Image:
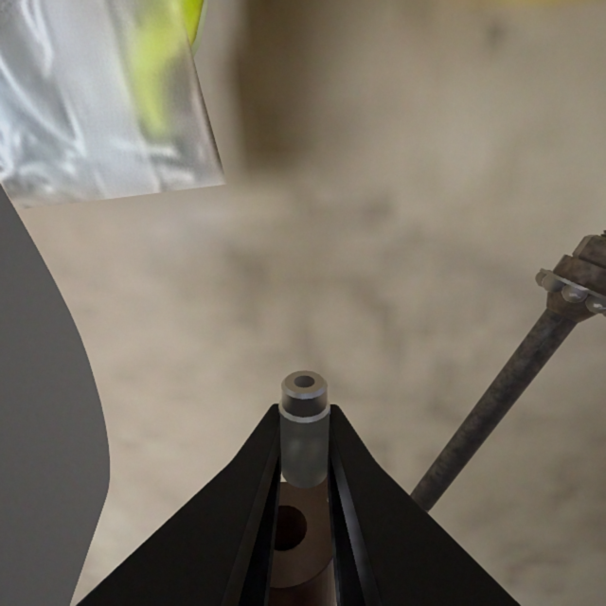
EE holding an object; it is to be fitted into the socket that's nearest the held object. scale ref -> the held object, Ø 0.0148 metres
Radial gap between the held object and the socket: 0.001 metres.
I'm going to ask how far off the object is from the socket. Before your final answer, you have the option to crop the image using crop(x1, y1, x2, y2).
crop(120, 256, 470, 606)
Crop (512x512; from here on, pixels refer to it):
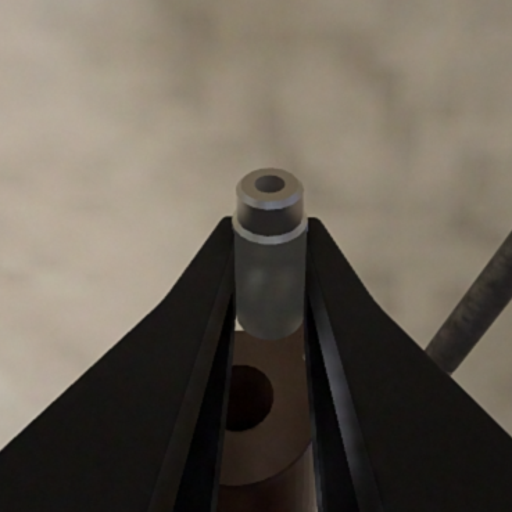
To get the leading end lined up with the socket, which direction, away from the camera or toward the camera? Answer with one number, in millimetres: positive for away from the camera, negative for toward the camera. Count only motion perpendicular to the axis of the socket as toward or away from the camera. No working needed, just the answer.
4
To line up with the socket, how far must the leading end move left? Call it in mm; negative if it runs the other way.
8
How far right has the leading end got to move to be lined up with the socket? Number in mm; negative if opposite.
-8
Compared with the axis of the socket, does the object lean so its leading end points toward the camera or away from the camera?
away
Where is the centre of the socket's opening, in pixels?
[239, 395]
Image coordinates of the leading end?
[270, 316]
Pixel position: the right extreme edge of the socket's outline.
[274, 393]
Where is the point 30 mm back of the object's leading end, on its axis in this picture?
[269, 201]
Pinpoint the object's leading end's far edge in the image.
[268, 291]
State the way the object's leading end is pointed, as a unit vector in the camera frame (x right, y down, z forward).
[0.00, 0.93, 0.36]
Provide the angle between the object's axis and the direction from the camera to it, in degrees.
41.9 degrees
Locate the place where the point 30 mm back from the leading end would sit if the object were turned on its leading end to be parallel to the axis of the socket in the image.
[268, 197]
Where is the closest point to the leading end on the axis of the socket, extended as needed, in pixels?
[235, 302]
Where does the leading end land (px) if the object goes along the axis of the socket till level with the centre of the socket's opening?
[271, 411]
